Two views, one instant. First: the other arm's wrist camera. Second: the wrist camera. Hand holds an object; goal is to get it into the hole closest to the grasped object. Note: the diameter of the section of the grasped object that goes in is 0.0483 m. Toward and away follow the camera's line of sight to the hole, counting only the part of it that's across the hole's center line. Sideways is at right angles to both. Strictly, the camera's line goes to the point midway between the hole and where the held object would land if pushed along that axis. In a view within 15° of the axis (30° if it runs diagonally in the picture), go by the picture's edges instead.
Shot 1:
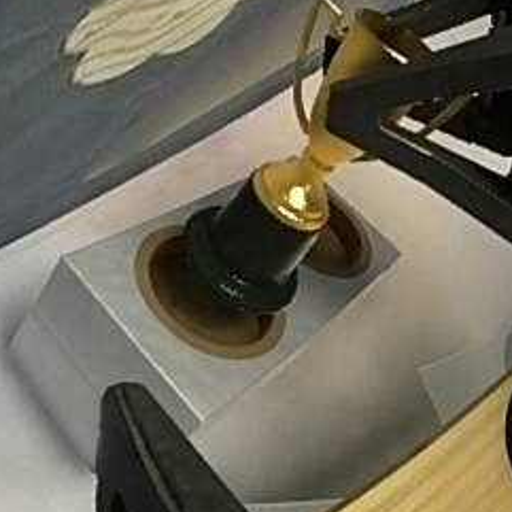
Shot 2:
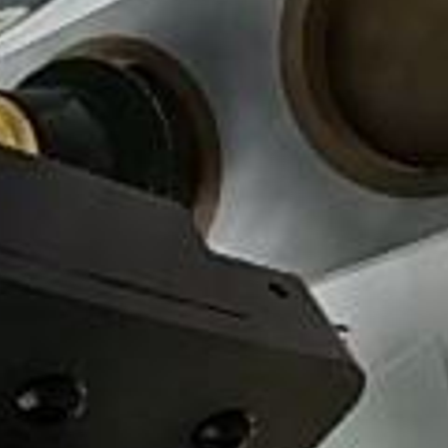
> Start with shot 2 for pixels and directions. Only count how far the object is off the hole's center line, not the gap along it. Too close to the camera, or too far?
Too close.

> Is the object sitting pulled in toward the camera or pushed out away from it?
Pulled in toward the camera, 4.1 mm.

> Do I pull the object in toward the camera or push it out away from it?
Push it out away from the camera, 4.1 mm.

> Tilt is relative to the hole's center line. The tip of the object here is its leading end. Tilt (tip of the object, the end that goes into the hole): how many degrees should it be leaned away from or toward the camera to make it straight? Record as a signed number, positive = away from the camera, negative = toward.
-1.7°

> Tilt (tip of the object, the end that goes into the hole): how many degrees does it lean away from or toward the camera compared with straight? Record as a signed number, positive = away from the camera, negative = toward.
1.7°

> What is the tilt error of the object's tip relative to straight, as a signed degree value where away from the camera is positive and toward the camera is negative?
+1.7°
